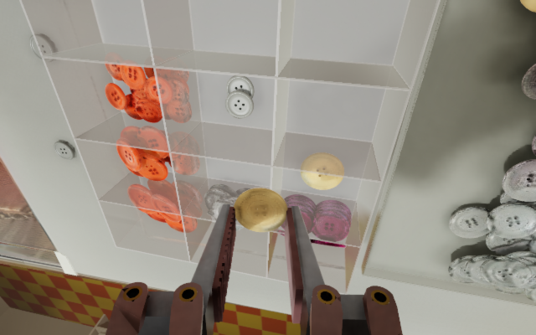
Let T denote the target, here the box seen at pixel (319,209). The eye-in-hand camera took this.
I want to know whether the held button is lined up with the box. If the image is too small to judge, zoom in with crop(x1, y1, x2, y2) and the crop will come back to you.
crop(110, 0, 420, 310)
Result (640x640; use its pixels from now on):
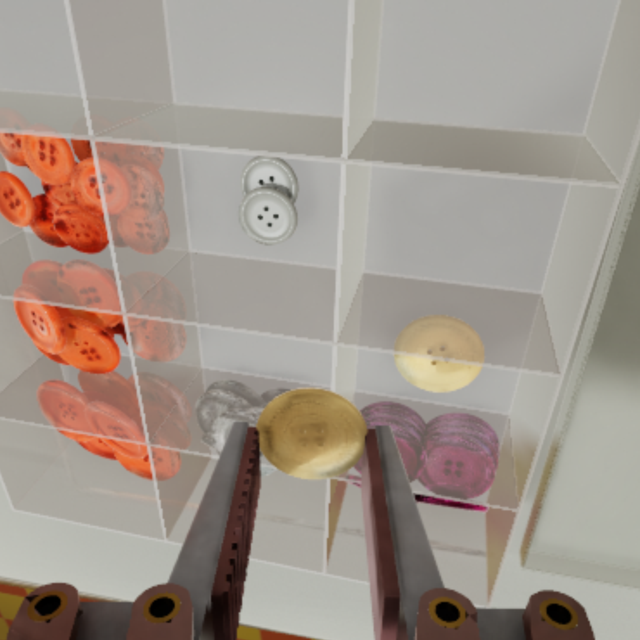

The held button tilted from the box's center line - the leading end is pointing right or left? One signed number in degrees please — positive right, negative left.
-9

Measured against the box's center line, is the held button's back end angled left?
no

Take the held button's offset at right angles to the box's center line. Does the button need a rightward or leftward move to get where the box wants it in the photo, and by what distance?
Rightward, 31.7 mm

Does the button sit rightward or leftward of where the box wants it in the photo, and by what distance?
Leftward, 31.7 mm

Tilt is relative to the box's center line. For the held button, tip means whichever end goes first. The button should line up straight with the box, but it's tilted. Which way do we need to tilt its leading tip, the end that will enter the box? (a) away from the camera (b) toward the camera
b

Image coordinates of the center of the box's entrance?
(432, 432)

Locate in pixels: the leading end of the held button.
(312, 431)

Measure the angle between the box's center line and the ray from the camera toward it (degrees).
40°

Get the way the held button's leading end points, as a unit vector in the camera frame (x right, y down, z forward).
[0.05, -0.49, 0.87]

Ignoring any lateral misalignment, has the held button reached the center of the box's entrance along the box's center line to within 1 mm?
no

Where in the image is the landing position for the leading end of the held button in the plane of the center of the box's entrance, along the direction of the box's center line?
(318, 414)
